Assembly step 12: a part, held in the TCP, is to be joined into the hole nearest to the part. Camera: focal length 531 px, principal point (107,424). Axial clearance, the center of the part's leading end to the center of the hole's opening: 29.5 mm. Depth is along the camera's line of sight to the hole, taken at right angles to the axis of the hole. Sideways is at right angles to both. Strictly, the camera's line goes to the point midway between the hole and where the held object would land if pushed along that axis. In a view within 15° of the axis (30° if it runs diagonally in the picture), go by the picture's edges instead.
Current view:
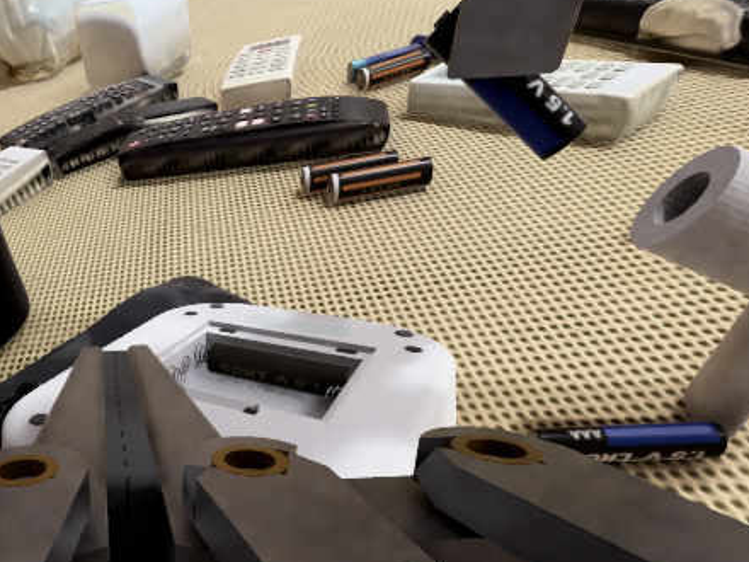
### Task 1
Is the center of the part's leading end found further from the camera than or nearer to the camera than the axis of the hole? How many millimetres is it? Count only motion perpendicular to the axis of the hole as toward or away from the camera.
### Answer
2.1 mm further

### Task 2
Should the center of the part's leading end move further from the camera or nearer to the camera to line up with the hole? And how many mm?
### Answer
2.1 mm nearer

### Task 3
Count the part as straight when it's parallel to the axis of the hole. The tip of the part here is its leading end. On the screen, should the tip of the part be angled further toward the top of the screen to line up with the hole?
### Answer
Yes

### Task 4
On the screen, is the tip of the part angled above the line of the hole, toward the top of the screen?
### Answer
No
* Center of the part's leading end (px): (565,143)
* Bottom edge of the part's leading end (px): (542,161)
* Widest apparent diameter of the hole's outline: 74 px
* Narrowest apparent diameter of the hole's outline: 26 px
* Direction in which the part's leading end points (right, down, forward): [0.73, 0.68, 0.04]
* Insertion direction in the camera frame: [0.89, 0.44, -0.07]
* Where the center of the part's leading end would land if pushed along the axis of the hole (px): (680,192)
